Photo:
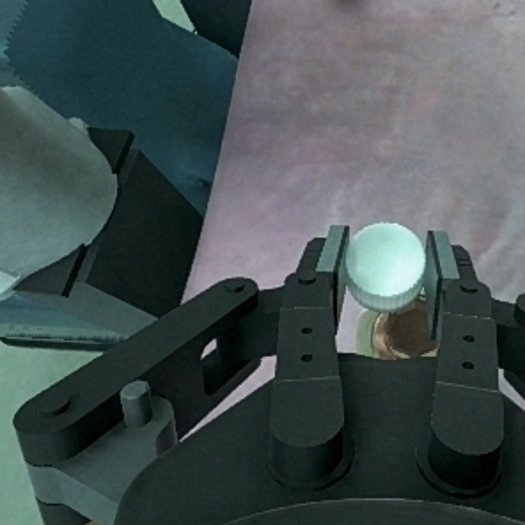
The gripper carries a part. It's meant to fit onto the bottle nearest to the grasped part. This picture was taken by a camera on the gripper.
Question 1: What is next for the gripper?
Swing the part's top 4.4° left and 3.8° down in the image, pivoting on its lower end. Shift the part 10.2 mm right and 15.2 mm down in the image. Then push it straight on.
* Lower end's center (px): (385, 275)
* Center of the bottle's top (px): (414, 326)
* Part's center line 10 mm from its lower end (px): (385, 264)
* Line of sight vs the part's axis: 22.1°
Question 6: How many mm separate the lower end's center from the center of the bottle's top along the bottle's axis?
Can't tell exactly when looking along the axis: probably 10 to 31 mm. A side view would help.
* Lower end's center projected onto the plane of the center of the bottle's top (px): (387, 288)
